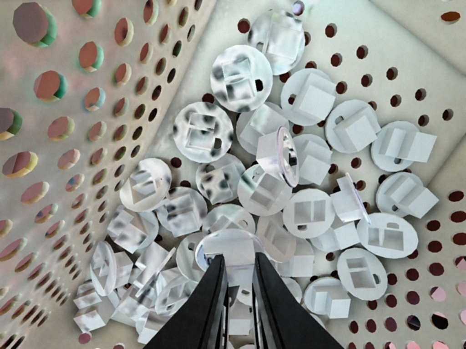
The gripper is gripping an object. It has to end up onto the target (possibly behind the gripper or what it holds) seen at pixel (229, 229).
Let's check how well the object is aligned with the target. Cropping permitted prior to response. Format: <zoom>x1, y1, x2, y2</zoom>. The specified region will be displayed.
<zoom>160, 140, 300, 280</zoom>
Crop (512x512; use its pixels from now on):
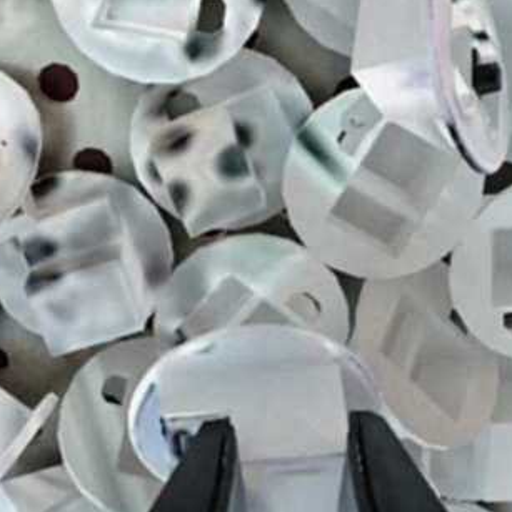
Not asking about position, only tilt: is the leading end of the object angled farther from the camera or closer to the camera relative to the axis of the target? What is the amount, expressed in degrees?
closer, 15°
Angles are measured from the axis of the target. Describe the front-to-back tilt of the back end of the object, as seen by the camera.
Leaning away from the camera
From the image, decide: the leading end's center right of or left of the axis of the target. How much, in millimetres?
left, 0.5 mm
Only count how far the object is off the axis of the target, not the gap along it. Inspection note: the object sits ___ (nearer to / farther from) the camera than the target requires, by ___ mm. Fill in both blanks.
Nearer to, 2.1 mm
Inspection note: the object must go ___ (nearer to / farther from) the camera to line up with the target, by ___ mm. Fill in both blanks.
Farther from, 2.1 mm
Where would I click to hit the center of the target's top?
(252, 329)
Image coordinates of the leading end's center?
(255, 408)
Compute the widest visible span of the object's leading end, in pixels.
245 px
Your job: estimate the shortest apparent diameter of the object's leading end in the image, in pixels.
170 px
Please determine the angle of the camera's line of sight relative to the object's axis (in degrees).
49°
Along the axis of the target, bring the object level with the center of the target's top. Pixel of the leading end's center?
(248, 318)
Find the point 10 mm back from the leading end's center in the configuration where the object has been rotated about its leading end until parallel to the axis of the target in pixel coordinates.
(258, 456)
